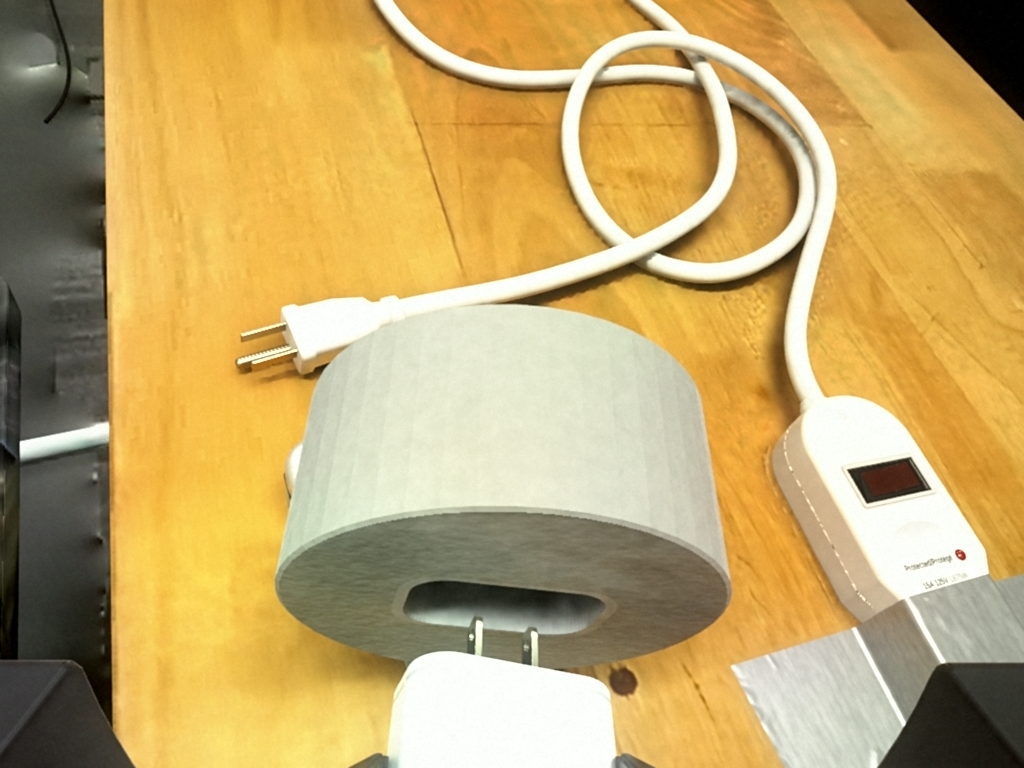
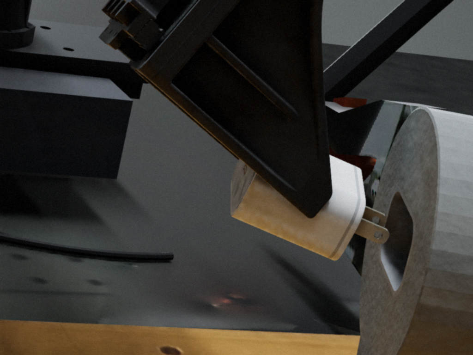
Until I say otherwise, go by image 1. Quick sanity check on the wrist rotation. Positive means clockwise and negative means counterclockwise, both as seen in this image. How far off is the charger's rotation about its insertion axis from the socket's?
6.0°
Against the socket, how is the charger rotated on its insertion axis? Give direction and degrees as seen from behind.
Clockwise 6.0°
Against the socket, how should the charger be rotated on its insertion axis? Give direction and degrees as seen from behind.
Anticlockwise 6.0°
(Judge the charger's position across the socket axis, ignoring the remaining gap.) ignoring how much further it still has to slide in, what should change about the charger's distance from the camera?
make it farther
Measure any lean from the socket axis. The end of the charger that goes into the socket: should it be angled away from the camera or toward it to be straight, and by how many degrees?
Toward the camera, 13.1°
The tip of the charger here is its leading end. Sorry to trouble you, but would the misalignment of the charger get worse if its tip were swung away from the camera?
Yes
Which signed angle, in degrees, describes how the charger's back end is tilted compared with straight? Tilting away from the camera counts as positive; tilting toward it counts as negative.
-13.1°
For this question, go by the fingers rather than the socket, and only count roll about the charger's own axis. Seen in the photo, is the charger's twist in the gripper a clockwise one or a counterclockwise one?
It's a clockwise twist.
